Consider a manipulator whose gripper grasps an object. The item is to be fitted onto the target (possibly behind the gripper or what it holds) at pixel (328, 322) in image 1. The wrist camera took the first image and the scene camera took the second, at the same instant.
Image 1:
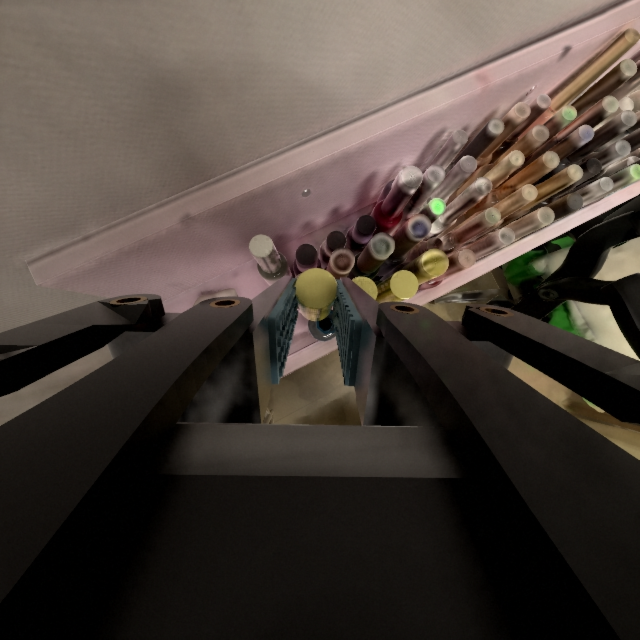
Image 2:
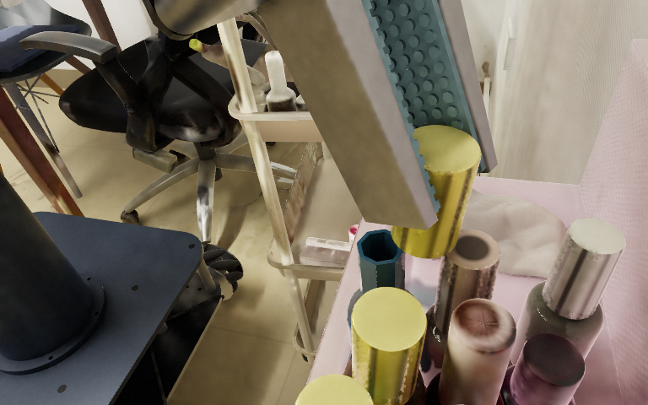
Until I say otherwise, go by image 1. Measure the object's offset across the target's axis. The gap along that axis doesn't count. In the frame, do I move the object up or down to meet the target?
down
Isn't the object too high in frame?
Yes
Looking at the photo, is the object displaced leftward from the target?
Yes
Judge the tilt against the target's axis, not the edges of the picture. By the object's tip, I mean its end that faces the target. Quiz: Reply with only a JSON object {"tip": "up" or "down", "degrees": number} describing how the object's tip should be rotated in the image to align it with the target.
{"tip": "up", "degrees": 6}
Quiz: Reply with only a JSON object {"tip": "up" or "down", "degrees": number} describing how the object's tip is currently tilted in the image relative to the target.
{"tip": "down", "degrees": 6}
